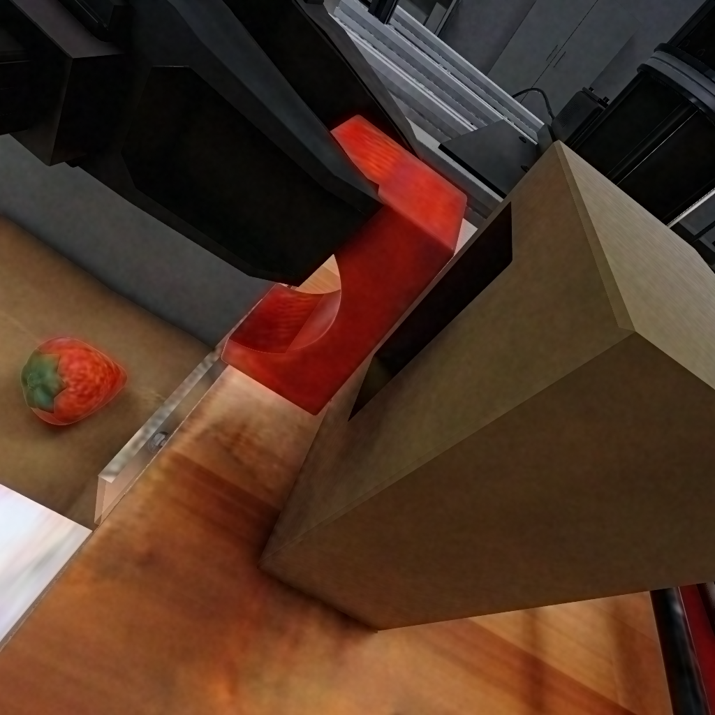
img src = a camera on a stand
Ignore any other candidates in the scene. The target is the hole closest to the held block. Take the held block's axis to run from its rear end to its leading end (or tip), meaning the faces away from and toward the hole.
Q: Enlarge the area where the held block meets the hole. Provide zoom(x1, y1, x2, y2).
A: zoom(200, 180, 580, 560)
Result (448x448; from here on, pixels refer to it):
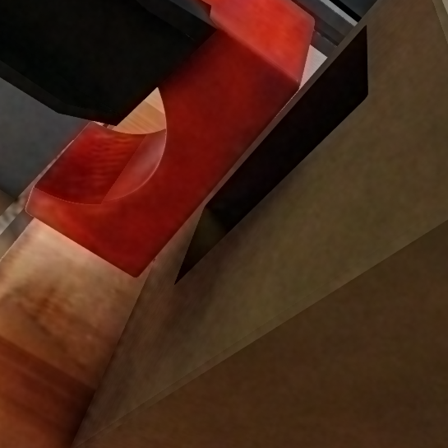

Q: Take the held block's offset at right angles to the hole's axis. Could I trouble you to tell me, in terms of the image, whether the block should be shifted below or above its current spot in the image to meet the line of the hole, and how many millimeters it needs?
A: Above, 4.0 mm

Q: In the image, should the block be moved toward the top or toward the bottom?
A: Top

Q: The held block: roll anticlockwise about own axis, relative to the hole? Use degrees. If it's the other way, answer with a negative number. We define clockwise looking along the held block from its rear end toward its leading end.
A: 0

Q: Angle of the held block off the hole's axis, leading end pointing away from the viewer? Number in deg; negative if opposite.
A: -1

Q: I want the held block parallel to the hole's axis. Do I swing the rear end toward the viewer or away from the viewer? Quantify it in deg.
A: Toward, 1°
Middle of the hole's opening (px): (259, 169)
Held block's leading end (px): (217, 164)
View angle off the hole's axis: 76°
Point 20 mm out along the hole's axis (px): (180, 116)
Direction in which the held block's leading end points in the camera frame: [0.84, 0.53, 0.14]
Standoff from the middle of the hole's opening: 8.2 mm
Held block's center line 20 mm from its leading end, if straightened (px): (136, 110)
